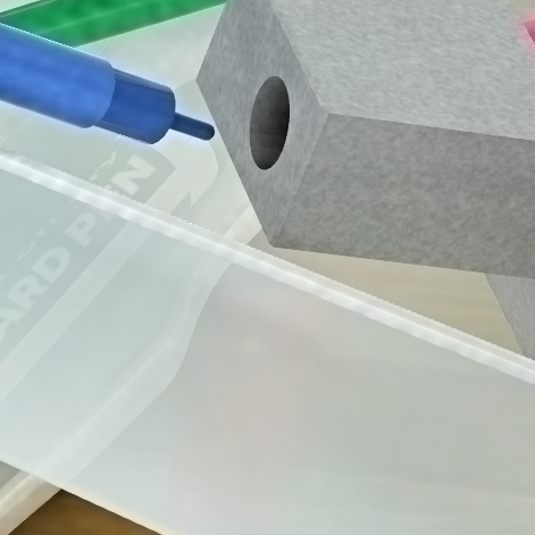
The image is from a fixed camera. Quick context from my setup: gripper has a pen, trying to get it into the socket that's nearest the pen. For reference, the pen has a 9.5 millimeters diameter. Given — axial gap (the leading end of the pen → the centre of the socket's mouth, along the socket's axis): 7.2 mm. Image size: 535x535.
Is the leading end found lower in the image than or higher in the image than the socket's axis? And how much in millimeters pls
lower, 2 mm
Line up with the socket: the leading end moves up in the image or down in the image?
up
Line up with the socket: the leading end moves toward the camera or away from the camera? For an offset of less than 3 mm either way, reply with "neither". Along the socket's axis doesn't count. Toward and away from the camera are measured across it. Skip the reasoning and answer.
neither
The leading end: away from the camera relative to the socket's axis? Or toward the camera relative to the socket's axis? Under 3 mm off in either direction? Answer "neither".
neither
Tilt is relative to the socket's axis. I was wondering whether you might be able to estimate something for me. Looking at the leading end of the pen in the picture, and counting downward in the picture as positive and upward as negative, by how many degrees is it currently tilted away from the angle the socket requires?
+9.2°
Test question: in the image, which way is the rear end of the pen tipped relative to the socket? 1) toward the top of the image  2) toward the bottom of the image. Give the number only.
1
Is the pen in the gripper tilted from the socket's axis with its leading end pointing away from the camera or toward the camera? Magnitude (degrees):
away, 12.7°
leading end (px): (212,134)
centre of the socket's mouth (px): (269,122)
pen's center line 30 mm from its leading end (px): (31,72)
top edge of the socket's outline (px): (275,75)
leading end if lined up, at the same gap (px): (219,116)
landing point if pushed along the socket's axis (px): (262,140)
